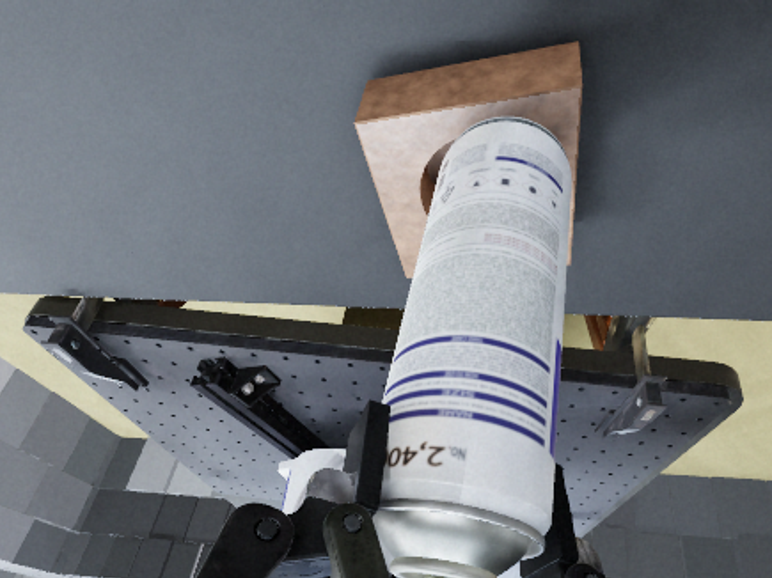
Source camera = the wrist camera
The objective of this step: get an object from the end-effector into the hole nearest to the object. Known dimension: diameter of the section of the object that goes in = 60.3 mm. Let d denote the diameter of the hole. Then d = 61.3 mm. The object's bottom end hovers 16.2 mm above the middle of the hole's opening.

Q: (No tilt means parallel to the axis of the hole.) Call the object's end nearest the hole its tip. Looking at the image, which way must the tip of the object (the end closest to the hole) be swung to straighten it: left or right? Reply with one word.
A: left
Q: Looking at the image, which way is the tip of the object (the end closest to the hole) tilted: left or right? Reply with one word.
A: right
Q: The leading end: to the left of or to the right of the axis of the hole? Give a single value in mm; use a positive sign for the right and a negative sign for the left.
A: 12
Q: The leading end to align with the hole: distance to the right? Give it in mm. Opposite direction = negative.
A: -12
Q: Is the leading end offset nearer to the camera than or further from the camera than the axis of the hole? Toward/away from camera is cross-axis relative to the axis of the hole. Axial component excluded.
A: Nearer
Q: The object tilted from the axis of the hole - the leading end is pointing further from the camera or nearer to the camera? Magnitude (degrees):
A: Nearer, 2°
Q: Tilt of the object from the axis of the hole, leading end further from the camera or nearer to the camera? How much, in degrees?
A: Nearer, 2°
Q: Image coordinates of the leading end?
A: [504, 180]
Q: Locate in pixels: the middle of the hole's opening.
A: [478, 194]
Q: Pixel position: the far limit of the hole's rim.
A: [476, 243]
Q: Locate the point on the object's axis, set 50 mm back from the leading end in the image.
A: [492, 259]
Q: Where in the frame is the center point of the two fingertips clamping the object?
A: [457, 438]
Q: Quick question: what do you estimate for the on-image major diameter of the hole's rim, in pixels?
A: 119 px
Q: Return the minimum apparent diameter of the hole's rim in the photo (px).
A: 108 px
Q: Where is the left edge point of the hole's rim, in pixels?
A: [419, 193]
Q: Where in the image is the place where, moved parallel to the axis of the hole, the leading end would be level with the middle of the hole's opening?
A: [505, 159]
